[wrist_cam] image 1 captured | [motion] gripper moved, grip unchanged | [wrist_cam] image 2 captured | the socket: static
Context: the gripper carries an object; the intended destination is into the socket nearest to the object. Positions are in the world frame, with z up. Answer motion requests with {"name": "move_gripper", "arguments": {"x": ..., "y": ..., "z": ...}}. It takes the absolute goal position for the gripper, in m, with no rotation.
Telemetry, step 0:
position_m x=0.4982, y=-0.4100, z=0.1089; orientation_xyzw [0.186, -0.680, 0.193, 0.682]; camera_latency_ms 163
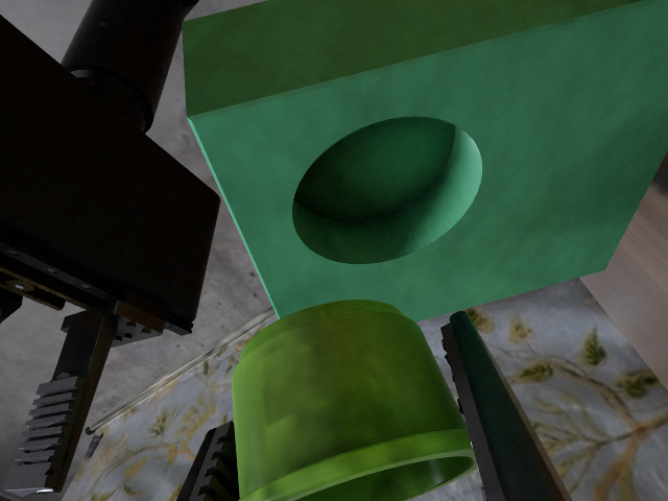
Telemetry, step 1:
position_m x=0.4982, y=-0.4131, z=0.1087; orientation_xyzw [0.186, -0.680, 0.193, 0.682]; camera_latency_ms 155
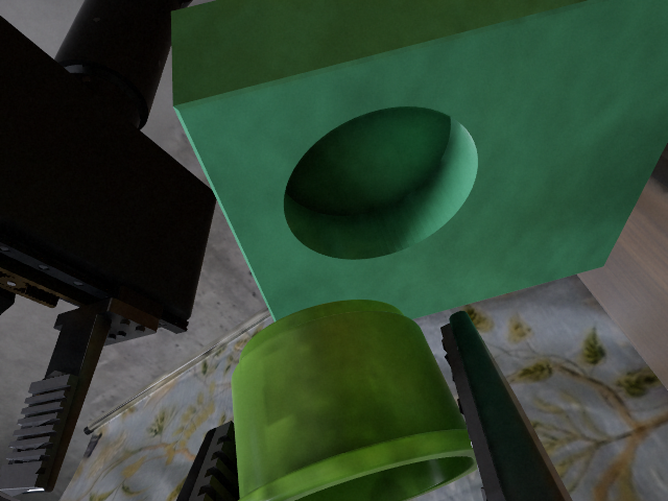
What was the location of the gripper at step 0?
x=0.4982, y=-0.4100, z=0.1089
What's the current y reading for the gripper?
-0.4131
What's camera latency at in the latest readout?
155 ms
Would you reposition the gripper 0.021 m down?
{"name": "move_gripper", "arguments": {"x": 0.4982, "y": -0.4131, "z": 0.0877}}
